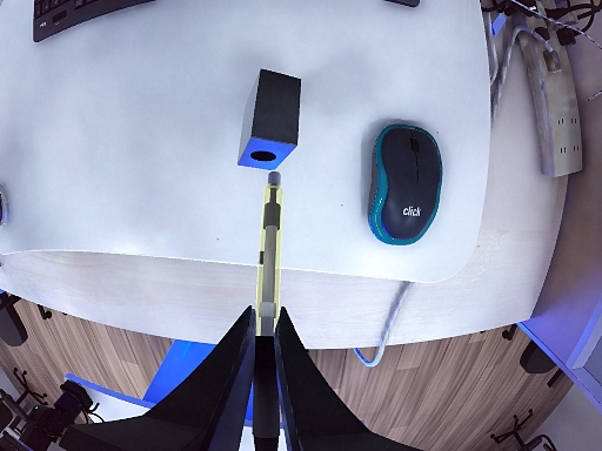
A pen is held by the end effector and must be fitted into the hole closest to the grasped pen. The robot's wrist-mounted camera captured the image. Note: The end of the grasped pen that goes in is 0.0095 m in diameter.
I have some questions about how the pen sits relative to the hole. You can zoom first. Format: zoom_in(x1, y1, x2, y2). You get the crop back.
zoom_in(220, 140, 340, 260)
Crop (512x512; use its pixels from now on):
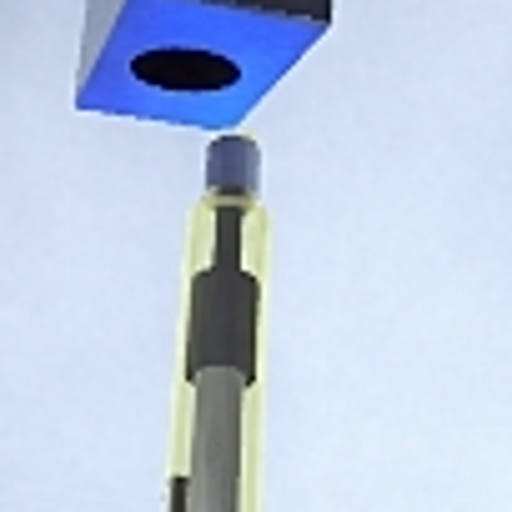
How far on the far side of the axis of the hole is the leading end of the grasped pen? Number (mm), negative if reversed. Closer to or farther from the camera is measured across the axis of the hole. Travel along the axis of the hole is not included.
-1.0
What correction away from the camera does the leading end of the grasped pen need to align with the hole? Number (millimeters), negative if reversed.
1.0
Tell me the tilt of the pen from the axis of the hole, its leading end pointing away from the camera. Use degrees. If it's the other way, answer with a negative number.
18
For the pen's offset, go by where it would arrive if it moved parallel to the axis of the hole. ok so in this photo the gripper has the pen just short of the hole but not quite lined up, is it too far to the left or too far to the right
too far to the right
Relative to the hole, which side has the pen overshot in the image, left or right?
Right
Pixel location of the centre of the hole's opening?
(185, 70)
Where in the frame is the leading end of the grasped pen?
(234, 142)
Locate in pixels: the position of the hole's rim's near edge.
(186, 47)
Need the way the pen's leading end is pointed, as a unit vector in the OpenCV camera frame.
[0.00, -0.89, 0.45]
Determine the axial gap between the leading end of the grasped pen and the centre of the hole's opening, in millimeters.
9.2
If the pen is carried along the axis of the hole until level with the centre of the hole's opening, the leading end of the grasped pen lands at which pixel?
(239, 71)
